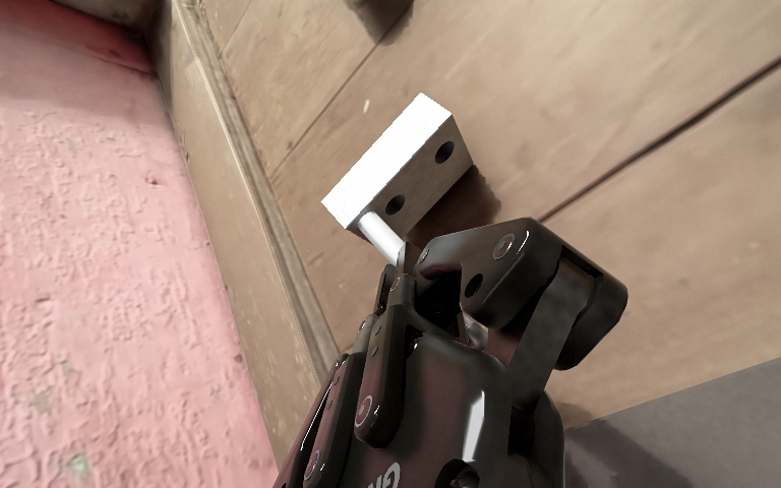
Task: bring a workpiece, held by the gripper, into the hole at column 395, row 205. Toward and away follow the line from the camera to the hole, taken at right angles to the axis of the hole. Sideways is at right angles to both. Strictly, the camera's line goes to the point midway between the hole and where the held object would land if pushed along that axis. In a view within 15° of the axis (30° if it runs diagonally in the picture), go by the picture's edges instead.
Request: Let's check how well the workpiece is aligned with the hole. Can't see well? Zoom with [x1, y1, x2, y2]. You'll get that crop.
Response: [290, 150, 430, 290]
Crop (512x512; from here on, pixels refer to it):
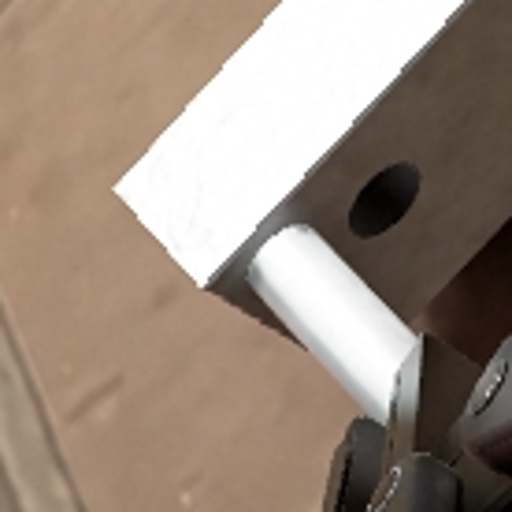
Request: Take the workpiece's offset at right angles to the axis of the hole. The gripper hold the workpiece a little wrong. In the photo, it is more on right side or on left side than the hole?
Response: Left side
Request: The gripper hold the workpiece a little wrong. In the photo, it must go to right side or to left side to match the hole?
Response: Right side
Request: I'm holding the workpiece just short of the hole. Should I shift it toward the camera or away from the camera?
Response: I should shift it away from the camera.
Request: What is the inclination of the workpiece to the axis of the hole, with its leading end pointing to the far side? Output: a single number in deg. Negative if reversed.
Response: -5.8
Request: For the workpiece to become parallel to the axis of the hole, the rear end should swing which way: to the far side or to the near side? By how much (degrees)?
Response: near side, 5.8°
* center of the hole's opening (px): (385, 200)
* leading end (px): (280, 256)
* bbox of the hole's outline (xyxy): [348, 162, 420, 237]
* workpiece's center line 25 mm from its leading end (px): (390, 374)
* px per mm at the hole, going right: 6.6
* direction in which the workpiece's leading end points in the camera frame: [-0.64, -0.67, 0.38]
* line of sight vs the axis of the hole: 58.0°
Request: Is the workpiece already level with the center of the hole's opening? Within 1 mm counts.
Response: yes
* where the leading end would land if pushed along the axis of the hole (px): (277, 253)
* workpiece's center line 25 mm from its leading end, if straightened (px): (386, 368)
